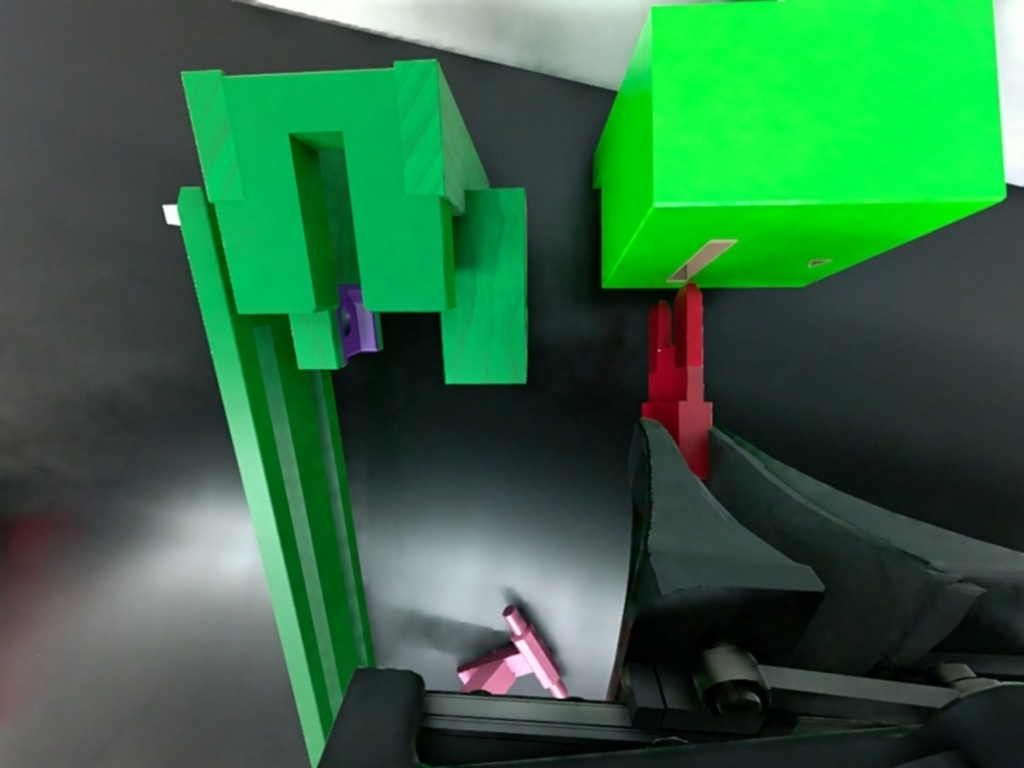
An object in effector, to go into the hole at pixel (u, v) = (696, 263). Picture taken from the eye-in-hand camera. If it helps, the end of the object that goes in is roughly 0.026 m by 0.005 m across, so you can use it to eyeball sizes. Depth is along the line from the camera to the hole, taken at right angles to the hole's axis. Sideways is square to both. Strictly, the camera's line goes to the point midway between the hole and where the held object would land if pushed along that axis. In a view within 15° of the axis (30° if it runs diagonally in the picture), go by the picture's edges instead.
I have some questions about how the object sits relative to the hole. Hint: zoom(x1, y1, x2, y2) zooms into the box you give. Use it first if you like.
zoom(540, 150, 840, 450)
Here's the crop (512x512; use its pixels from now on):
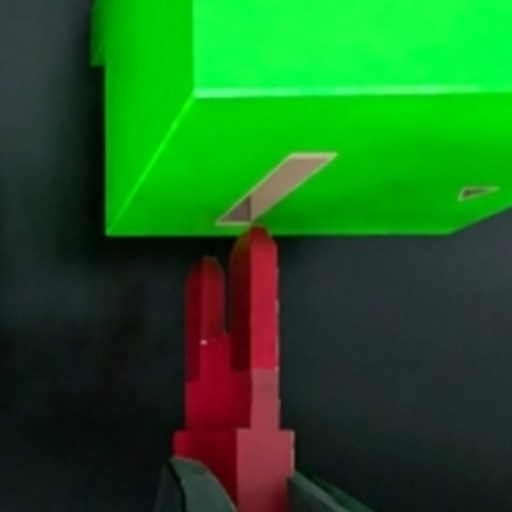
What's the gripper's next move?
Roll the object 6° counterclockwise, as seen from its back end. Move the object 7 mm right and 17 mm toward the camera. Then push it straight in.
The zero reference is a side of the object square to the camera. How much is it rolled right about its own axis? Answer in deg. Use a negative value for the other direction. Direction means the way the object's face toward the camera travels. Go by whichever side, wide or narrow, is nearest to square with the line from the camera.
27
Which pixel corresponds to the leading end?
(226, 246)
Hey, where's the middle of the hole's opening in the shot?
(267, 194)
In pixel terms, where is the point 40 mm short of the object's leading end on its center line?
(227, 452)
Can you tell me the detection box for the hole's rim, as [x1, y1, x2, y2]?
[218, 157, 330, 221]
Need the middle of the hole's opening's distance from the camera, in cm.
12.0 cm
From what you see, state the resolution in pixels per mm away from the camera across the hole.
2.1
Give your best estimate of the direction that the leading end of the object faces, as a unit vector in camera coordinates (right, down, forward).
[0.02, -1.00, 0.07]
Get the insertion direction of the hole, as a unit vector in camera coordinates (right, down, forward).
[0.01, -1.00, 0.06]
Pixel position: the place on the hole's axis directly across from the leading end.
(267, 212)
